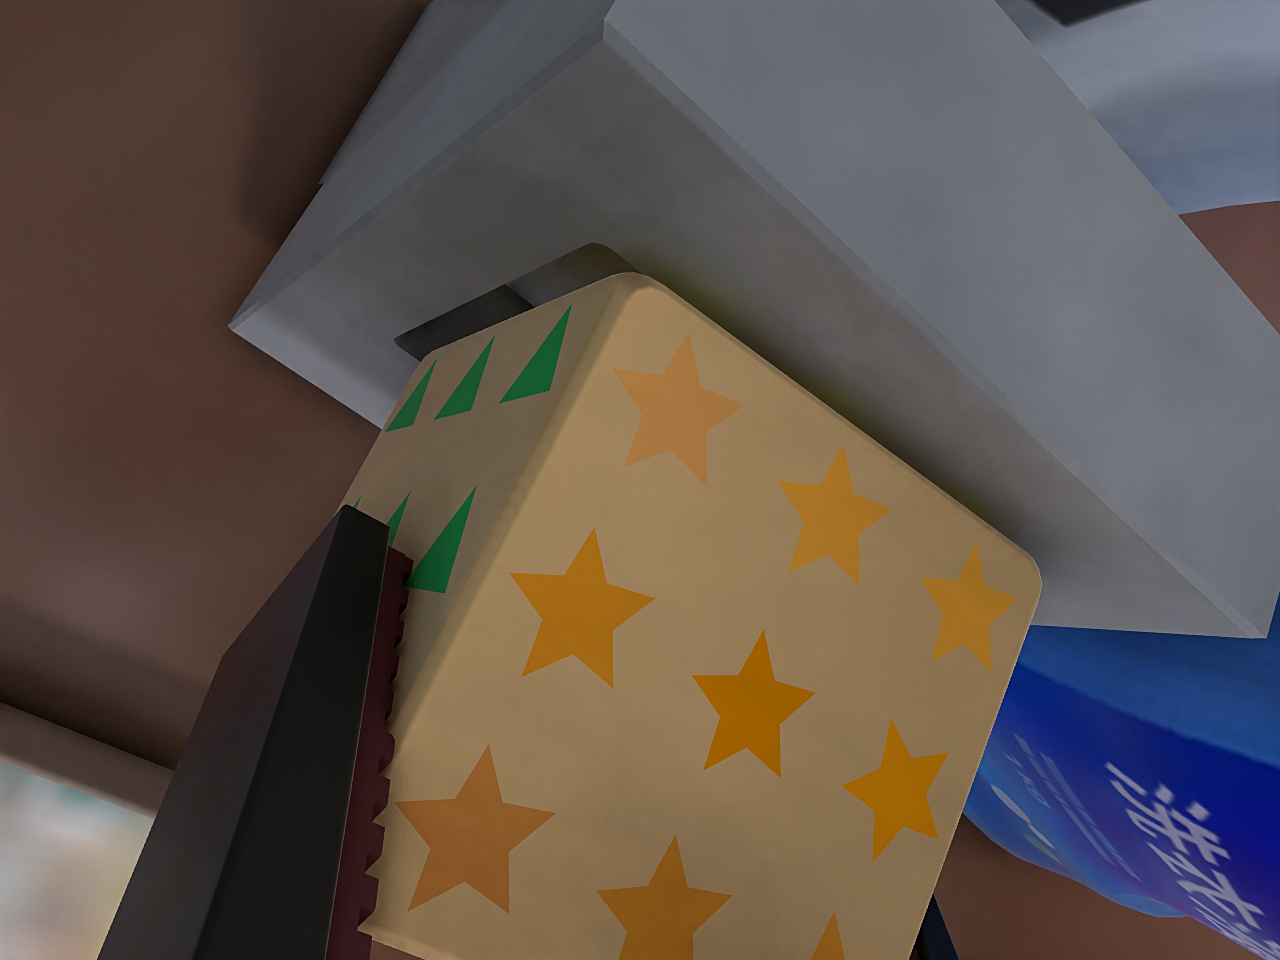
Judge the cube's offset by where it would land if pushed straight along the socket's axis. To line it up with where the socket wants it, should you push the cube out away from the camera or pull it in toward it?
Push out
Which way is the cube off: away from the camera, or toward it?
toward
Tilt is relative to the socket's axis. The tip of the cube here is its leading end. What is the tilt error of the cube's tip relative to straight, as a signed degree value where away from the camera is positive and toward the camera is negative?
-3.6°
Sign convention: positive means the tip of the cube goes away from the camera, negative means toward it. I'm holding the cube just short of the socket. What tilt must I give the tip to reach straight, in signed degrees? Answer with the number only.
3.6
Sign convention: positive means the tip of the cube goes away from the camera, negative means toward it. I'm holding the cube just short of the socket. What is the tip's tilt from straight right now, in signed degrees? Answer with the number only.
-3.6
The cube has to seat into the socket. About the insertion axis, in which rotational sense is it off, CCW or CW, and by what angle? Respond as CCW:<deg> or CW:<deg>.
CCW:2.0
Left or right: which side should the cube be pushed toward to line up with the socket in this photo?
left
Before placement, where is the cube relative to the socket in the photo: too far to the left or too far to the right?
It's too far to the right.
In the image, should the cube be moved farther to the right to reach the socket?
No
